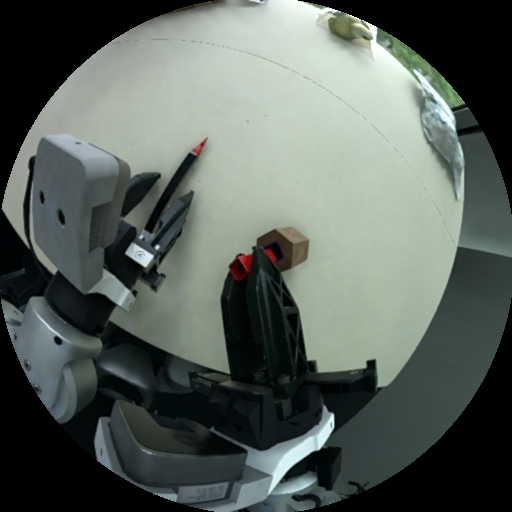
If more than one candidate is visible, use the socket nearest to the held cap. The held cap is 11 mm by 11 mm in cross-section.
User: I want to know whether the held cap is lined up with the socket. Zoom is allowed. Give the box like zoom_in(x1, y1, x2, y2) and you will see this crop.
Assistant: zoom_in(210, 200, 310, 300)
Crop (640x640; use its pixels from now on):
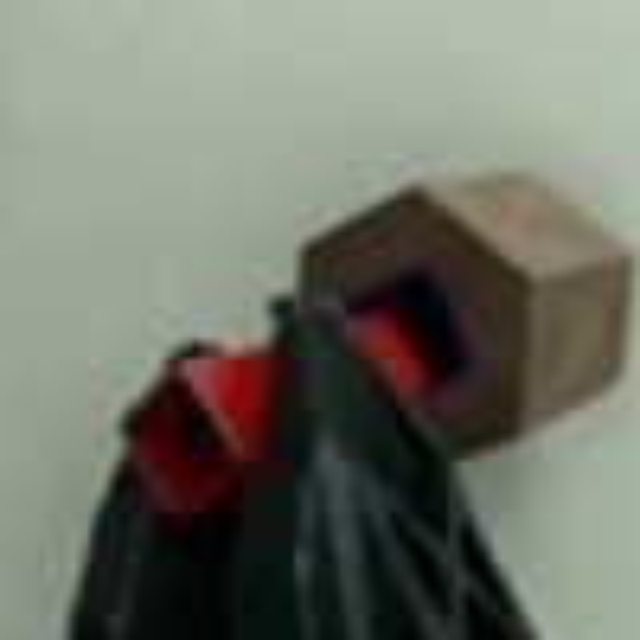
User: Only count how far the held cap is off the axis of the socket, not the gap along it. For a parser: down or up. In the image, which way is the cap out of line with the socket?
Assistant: down
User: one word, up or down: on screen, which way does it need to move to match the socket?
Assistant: up
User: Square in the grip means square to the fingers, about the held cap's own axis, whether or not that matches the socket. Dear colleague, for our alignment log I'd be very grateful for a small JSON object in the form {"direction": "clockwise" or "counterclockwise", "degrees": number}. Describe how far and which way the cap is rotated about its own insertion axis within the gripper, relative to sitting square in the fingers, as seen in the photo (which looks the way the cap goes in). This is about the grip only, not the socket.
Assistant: {"direction": "counterclockwise", "degrees": 12}
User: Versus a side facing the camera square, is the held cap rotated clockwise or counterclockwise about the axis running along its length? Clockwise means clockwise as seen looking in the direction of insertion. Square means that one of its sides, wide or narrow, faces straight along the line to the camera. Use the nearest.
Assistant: Counterclockwise
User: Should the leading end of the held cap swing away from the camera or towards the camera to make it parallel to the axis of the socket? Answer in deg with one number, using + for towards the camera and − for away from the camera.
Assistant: 0
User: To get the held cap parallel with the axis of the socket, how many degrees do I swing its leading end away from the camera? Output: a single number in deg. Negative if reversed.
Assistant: 0
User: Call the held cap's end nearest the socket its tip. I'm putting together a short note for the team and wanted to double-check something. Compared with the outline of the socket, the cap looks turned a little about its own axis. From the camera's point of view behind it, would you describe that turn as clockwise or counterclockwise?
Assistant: Counterclockwise
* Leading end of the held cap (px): [378, 370]
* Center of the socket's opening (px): [404, 338]
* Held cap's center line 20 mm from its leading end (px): [275, 408]
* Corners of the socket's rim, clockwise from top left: [343, 308], [427, 267], [469, 369], [383, 405]
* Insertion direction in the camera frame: [0.56, -0.16, 0.81]
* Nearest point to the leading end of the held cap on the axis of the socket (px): [373, 347]
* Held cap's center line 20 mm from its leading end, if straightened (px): [273, 405]
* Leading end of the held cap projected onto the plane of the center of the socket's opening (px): [409, 360]
